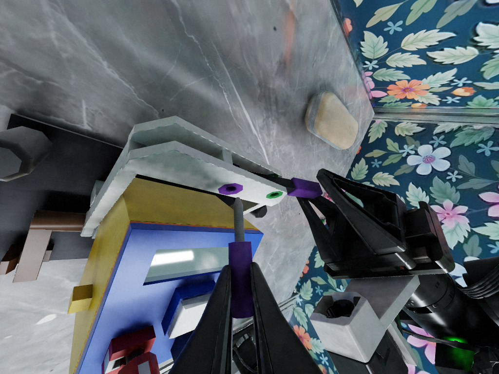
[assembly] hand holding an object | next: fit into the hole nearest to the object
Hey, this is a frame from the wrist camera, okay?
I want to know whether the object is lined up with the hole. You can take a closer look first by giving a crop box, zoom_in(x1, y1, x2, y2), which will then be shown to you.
zoom_in(200, 180, 300, 280)
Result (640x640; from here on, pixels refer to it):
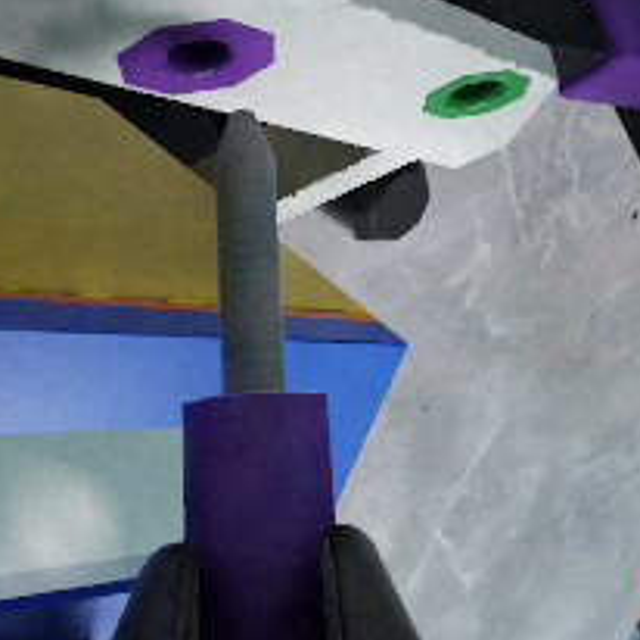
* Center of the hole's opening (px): (198, 59)
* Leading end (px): (242, 112)
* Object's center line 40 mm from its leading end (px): (261, 541)
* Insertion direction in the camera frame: [-0.17, -0.88, 0.44]
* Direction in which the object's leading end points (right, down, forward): [-0.07, -0.91, 0.41]
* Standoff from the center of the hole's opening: 8.6 mm
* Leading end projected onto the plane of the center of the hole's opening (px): (230, 38)
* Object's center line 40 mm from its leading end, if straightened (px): (306, 535)
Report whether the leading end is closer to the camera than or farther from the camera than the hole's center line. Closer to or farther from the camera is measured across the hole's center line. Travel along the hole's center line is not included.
Closer
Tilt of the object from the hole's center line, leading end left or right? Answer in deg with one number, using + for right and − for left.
6
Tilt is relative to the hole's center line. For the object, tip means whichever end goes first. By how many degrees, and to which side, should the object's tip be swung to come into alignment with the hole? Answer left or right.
6 degrees, left
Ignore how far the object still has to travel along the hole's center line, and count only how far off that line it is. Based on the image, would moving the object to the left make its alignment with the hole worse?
No
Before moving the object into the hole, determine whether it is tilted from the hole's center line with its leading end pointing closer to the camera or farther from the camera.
Closer
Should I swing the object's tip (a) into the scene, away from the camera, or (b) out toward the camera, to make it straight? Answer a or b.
a
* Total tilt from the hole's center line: 6°
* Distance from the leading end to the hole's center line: 5.4 mm
